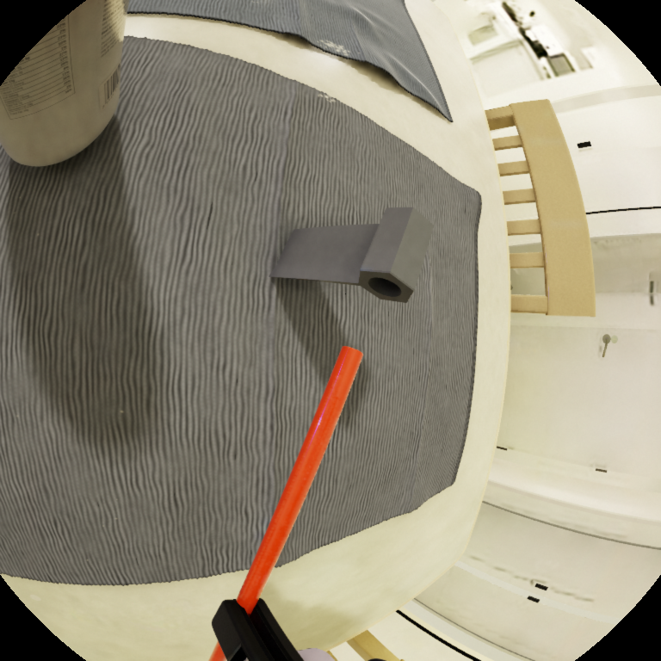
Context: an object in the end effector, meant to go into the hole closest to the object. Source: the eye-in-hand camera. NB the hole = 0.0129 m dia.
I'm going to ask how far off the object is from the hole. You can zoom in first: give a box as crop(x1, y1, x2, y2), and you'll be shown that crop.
crop(260, 220, 480, 440)
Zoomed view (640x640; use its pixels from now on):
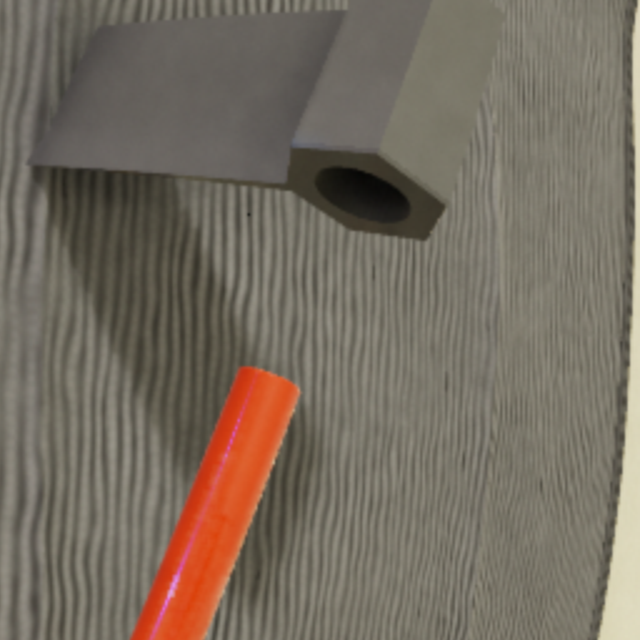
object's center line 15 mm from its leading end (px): (220, 506)
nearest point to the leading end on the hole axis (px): (286, 393)

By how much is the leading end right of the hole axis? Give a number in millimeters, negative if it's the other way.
-2.3

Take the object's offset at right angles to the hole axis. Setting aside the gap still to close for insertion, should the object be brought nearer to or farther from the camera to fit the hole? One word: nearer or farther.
farther

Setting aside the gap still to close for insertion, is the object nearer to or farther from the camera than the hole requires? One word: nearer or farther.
nearer
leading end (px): (269, 380)

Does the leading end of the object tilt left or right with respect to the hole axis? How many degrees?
left, 1°
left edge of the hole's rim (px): (314, 177)
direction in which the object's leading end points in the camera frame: [0.37, -0.90, 0.25]
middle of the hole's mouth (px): (362, 195)
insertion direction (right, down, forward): [0.38, -0.89, 0.24]
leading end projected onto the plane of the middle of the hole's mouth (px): (349, 176)
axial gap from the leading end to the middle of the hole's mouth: 26.9 mm
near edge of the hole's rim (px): (371, 173)
